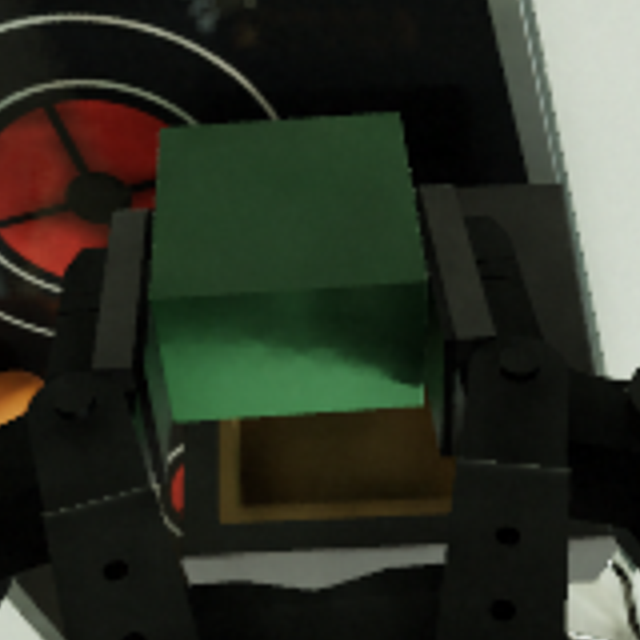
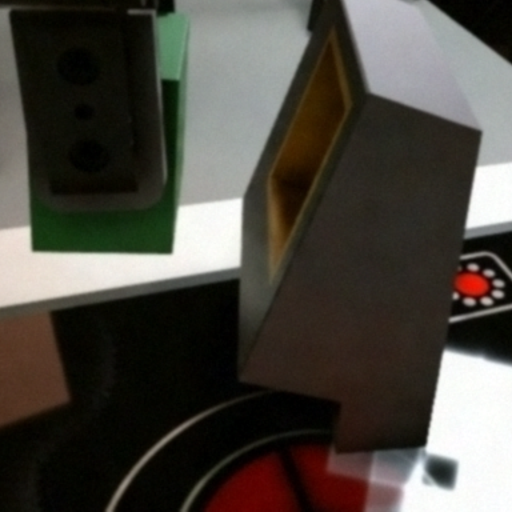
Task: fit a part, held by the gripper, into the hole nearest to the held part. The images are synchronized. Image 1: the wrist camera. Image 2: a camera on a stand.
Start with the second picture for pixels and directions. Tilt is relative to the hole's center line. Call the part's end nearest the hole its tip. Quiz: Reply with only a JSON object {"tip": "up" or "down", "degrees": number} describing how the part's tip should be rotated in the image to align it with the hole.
{"tip": "down", "degrees": 14.4}
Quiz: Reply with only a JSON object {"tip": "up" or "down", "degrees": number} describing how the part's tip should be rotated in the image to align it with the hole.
{"tip": "down", "degrees": 14.4}
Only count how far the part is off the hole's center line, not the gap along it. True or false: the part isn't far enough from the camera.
True
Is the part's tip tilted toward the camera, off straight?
Yes.
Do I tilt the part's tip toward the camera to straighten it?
No.
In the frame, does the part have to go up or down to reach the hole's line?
It has to go up in the frame.
